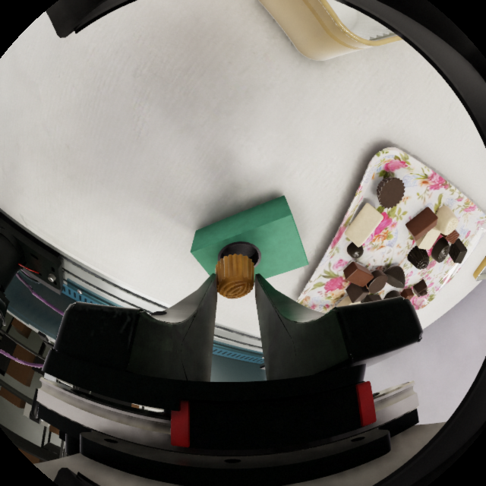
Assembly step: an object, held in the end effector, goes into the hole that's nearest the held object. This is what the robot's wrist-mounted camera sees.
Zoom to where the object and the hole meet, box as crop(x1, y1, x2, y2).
crop(190, 210, 290, 310)
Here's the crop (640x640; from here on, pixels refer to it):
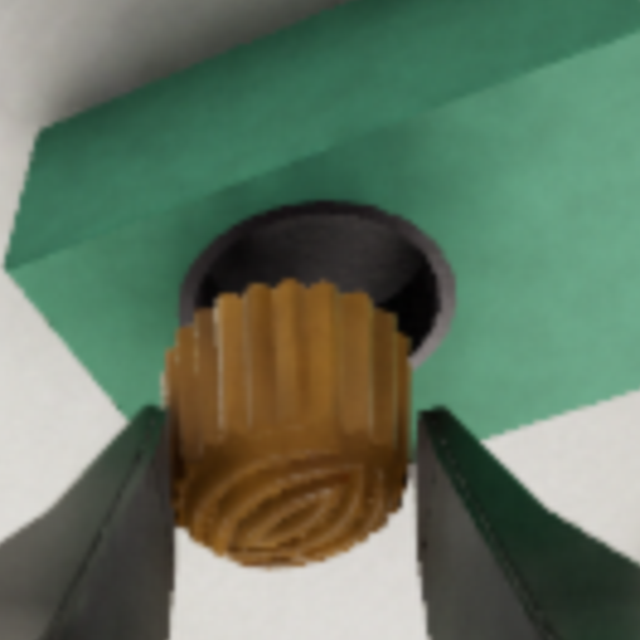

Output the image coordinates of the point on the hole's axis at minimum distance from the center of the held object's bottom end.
[317, 369]

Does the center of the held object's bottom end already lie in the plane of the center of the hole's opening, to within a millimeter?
no

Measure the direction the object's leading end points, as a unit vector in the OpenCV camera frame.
[-0.04, -0.64, 0.77]

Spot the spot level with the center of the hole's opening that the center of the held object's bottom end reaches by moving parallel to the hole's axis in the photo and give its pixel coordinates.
[287, 309]

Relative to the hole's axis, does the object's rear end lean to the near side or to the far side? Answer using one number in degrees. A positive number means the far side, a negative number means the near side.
0

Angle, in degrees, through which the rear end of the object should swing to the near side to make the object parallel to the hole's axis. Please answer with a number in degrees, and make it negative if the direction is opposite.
0

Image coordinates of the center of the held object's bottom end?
[286, 368]

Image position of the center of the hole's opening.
[316, 309]

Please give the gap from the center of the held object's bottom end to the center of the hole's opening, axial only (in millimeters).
10.1
